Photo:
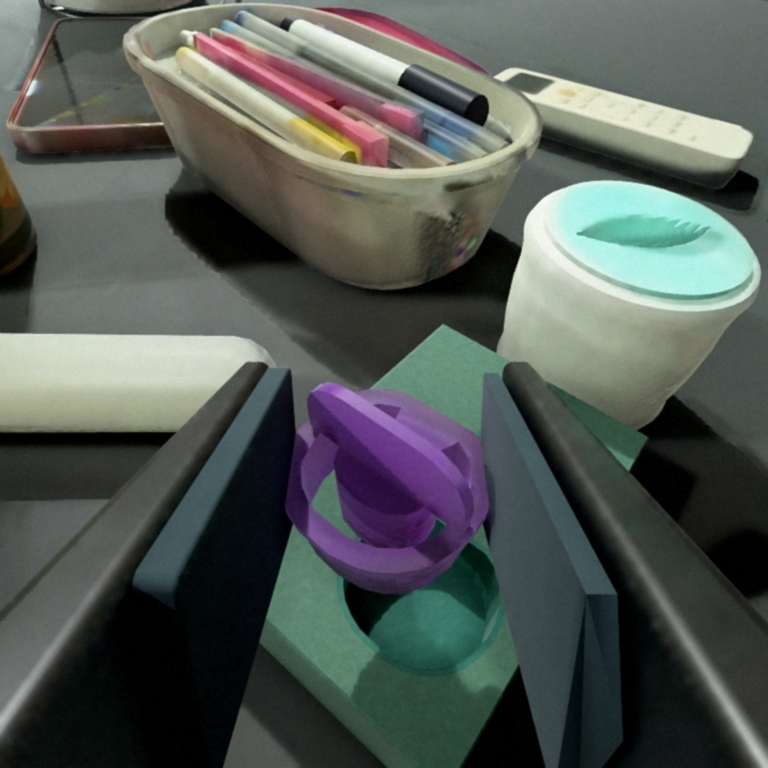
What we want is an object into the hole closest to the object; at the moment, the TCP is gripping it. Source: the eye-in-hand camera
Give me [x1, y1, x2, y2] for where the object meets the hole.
[190, 300, 630, 740]
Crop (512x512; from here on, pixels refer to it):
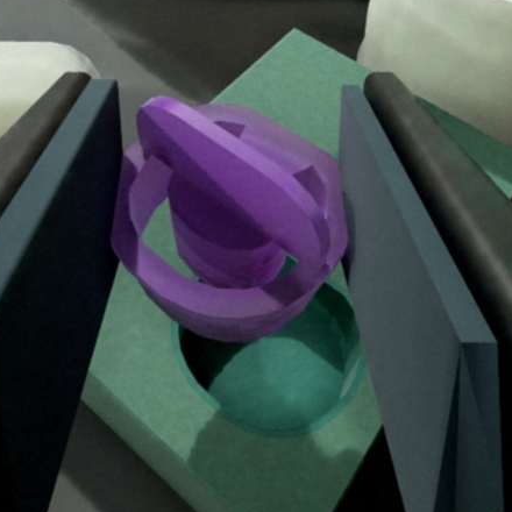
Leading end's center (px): x=229, y=244
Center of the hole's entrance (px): x=270, y=329
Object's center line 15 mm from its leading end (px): x=227, y=179
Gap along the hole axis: 28 mm
